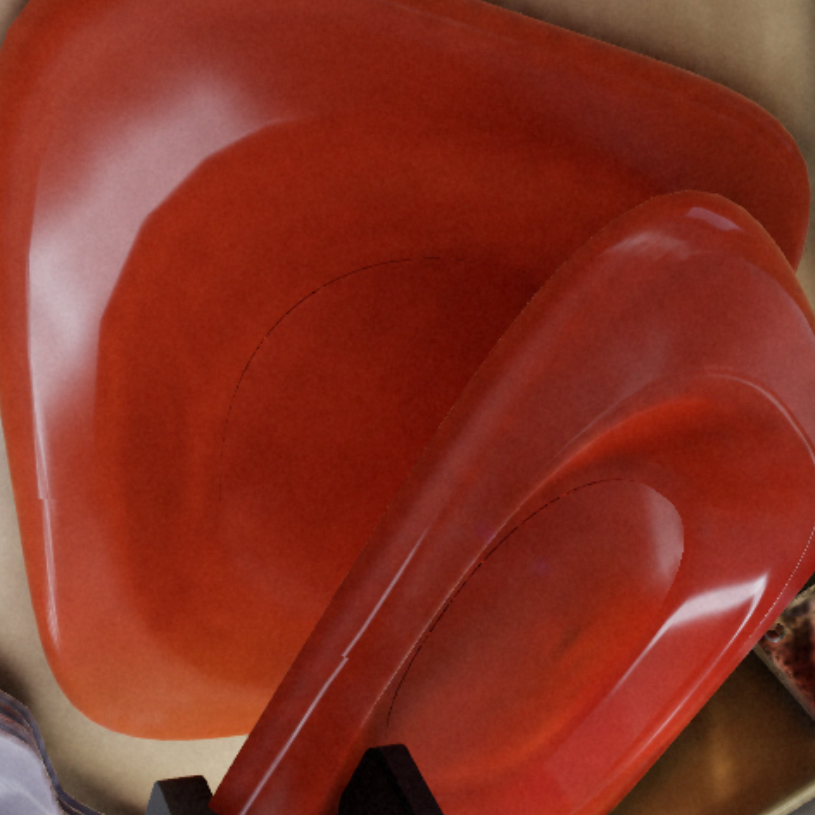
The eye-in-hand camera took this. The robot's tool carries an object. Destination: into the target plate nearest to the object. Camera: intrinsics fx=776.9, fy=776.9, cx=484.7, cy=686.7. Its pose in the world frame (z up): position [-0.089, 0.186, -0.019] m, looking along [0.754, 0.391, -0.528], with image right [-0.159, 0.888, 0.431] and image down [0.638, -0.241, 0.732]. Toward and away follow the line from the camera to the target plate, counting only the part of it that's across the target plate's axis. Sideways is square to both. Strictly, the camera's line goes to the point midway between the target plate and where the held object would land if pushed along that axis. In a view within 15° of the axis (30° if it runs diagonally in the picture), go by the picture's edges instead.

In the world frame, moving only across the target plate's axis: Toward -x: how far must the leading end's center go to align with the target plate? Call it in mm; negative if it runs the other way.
+17
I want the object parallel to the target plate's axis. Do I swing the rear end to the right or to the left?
left
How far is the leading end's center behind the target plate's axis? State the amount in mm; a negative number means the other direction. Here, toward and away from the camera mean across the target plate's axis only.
+21
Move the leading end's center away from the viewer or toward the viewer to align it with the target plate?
toward
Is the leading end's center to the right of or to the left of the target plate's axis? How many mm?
right, 1 mm
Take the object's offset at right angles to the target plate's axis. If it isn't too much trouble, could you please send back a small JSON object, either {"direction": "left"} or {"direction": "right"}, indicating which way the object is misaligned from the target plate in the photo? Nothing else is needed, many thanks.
{"direction": "right"}
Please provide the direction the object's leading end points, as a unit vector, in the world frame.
[0.04, -0.21, -0.98]
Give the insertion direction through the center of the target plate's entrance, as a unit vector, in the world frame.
[0.00, 0.00, -1.00]
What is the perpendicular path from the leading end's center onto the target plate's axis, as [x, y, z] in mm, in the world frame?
[-17.3, -12.8, 0.0]
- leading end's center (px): [543, 643]
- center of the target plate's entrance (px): [435, 490]
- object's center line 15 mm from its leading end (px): [590, 687]
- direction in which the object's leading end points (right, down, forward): [-0.61, -0.64, 0.46]
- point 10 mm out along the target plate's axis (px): [454, 518]
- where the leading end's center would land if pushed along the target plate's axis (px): [476, 542]
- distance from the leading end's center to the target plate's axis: 21 mm
